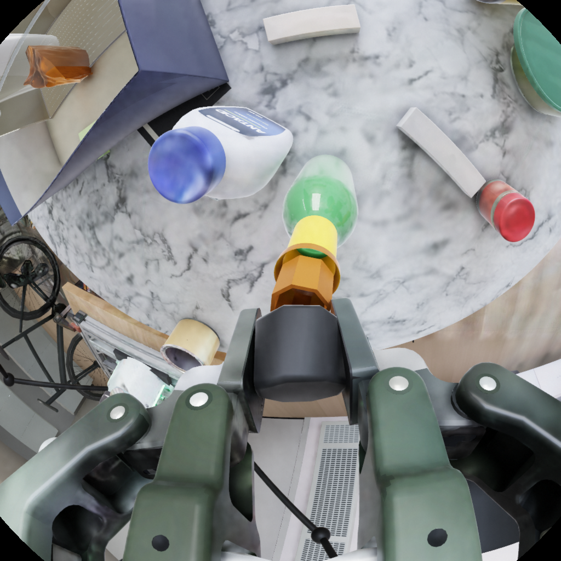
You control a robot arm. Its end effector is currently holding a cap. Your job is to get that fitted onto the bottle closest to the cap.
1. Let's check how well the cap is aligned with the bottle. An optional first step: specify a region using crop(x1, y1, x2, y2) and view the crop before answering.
crop(170, 230, 380, 440)
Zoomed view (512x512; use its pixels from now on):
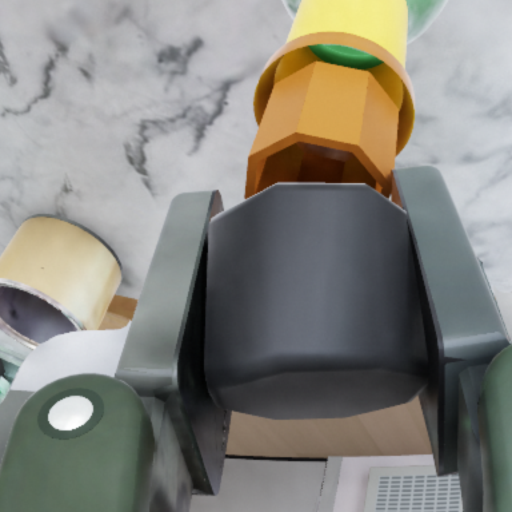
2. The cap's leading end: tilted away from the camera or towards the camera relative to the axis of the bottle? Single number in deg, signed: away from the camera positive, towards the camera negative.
-11
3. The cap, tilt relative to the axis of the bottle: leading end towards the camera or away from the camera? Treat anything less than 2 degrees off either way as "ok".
Towards
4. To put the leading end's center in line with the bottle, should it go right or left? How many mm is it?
Left, 0.5 mm
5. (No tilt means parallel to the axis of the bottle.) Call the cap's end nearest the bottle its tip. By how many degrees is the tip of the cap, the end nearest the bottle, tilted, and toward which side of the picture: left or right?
14° to the left
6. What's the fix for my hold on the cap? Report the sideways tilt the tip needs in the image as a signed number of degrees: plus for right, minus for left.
14°
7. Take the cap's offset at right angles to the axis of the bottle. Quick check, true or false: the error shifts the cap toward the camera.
True
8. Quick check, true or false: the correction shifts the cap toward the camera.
False
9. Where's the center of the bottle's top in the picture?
[315, 193]
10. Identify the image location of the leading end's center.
[310, 232]
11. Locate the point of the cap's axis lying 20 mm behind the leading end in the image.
[319, 386]
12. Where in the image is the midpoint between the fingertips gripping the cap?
[314, 237]
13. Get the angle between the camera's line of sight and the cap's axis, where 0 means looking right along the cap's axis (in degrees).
61 degrees
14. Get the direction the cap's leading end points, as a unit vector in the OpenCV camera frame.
[-0.02, -0.77, 0.64]
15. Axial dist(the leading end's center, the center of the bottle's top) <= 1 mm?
No
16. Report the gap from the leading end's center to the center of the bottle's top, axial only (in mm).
10.3 mm
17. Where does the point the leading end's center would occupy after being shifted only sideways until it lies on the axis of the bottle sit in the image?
[303, 247]
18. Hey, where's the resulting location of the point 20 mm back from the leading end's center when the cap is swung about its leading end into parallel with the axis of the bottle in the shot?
[279, 368]
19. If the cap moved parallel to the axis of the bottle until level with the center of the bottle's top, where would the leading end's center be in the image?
[322, 178]
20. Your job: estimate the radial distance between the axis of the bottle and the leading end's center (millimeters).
3.1 mm
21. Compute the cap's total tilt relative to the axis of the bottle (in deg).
18 degrees
